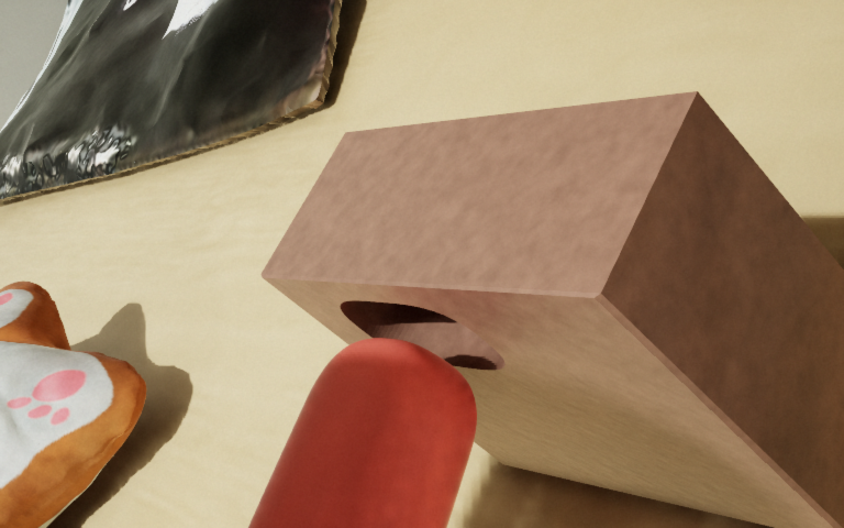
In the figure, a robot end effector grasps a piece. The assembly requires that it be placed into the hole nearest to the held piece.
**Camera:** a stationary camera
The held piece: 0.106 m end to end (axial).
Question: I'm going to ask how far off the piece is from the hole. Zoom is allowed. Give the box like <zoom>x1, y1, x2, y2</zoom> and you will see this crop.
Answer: <zoom>250, 178, 600, 528</zoom>
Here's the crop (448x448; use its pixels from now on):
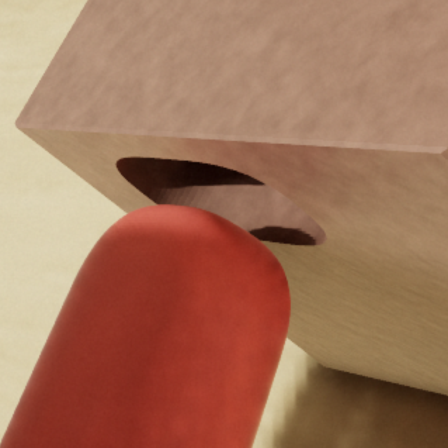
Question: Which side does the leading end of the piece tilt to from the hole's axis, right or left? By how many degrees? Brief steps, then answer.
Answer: Leading end at (212, 217)
30 mm back along its center line: (131, 425)
If it were straight, that would be at (109, 413)
The difference has a component of 25.3 px right
At about 7.6 px/mm, that's 25.3 / 7.6 = 3.3 mm
Its rear end leans asin(3.3 / 30) = 6° that way, so its leading end points left
So: 6° left
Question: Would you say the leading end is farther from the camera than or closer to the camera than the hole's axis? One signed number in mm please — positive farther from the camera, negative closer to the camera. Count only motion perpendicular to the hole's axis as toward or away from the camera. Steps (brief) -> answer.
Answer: Leading end at (212, 217), hole at (217, 201)
Gap along the axis ≈ 2.9 mm
Pushed straight in, it lands at (222, 199)
Its miss has a component of 3.9 px closer to the camera
Scale that way ≈ 2.03 px/mm
Offset = 3.9 / 2.03 = 1.9 mm
So: -1.9
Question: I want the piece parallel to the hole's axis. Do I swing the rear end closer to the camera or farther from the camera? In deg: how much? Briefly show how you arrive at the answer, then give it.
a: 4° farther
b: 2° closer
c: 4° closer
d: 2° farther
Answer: If it were straight, the piece would be seen about 74° from end-on
It's seen about 78° from end-on
Its rear end leans 78 - 74 = 4° farther from the camera, so its leading end points closer to the camera
So: c
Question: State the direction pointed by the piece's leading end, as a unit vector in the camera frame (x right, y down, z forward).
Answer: [0.36, -0.89, 0.27]
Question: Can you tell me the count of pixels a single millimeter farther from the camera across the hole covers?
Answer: 2.0
